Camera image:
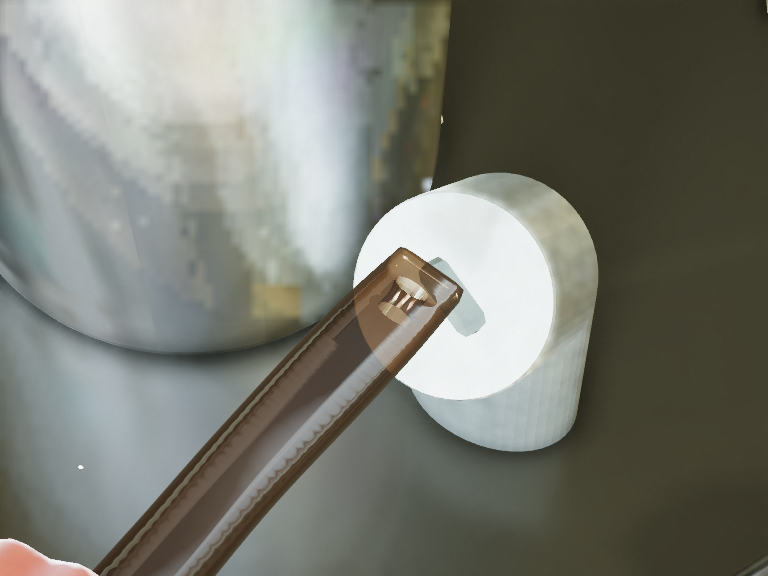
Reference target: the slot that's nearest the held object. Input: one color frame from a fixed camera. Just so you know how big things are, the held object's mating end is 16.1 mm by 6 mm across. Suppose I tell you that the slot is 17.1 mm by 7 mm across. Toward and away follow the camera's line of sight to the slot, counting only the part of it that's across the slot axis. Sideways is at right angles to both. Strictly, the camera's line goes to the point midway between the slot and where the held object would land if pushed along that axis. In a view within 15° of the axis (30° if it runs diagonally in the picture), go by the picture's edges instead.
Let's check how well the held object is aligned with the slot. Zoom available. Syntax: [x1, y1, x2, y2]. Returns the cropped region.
[310, 140, 540, 370]
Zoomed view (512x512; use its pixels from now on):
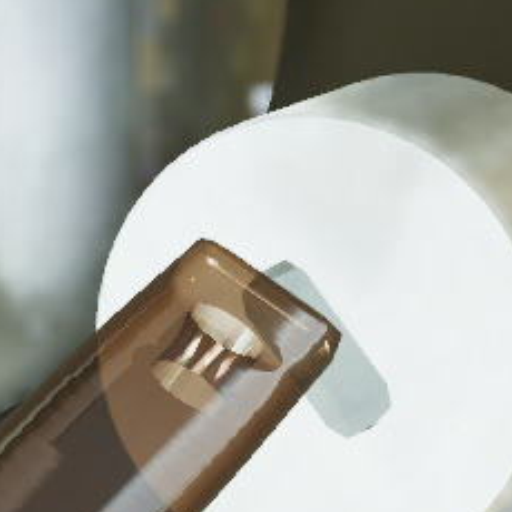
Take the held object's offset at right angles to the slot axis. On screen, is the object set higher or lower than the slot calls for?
higher
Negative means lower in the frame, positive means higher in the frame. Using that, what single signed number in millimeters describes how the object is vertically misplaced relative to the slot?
+5.8 mm
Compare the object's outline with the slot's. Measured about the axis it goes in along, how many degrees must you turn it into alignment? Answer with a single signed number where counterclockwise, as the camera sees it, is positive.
-17 degrees
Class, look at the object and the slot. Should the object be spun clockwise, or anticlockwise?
clockwise
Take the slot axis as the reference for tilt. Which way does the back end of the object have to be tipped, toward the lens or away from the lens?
Away from the lens
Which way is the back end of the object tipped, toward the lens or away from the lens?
Toward the lens
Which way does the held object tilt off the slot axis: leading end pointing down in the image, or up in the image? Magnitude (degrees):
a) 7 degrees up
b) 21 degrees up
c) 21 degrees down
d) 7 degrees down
a
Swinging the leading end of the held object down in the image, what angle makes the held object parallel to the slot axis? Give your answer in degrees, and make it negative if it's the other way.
7
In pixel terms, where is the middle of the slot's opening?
[316, 349]
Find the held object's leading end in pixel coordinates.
[262, 302]
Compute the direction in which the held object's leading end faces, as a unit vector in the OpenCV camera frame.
[0.25, -0.24, 0.94]
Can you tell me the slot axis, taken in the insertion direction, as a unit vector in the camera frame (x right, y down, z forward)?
[0.35, -0.16, 0.92]
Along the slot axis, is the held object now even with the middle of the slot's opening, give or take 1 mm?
no
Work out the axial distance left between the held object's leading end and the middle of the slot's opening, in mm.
10.0 mm
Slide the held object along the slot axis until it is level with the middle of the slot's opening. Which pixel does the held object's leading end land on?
[299, 285]
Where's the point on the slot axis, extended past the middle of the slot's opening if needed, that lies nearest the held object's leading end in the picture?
[279, 368]
